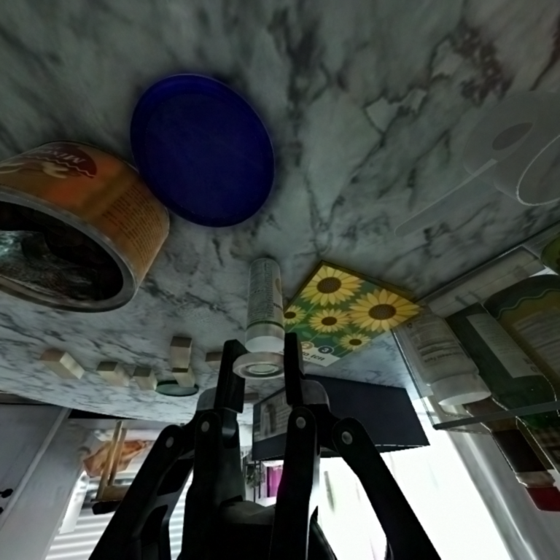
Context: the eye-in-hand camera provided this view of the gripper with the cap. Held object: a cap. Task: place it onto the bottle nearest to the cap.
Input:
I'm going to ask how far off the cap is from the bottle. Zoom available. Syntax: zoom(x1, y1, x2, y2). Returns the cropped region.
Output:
zoom(200, 280, 310, 390)
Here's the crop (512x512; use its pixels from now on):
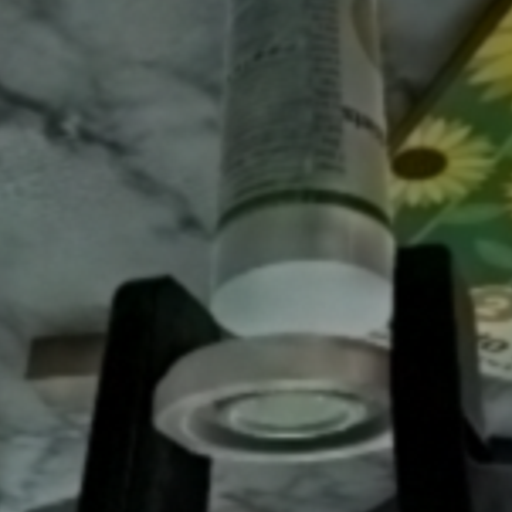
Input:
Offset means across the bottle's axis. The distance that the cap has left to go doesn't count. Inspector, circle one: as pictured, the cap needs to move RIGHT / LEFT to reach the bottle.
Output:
Right
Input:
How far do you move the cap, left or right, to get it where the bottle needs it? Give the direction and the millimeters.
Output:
1.8 mm right
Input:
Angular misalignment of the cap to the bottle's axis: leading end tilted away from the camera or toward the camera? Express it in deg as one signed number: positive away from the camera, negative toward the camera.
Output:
-4
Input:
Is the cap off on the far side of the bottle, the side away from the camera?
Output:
No
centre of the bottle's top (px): [304, 307]
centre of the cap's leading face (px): [291, 378]
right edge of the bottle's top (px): [398, 305]
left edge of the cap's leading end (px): [166, 380]
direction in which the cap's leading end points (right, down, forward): [-0.04, -0.77, 0.64]
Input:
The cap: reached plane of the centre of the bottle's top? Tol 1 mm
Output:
no
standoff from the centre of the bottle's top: 18.4 mm
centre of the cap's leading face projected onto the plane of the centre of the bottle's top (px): [292, 248]
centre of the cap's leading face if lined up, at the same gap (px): [304, 429]
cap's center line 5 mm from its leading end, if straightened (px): [291, 417]
